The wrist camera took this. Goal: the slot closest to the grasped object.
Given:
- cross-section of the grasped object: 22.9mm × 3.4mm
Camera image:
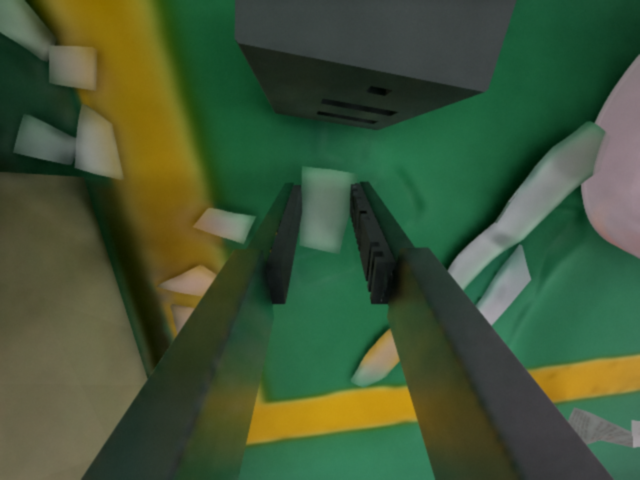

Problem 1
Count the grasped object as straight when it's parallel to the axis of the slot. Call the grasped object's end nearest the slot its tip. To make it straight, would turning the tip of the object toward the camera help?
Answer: Yes
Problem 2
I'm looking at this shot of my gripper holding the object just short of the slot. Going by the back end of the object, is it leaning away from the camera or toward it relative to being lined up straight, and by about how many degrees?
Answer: Toward the camera, 4°
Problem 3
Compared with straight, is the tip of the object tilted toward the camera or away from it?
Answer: The tip is tilted 4° away from the camera.
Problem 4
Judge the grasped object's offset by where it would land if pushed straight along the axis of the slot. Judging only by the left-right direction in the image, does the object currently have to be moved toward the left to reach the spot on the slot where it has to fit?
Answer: No
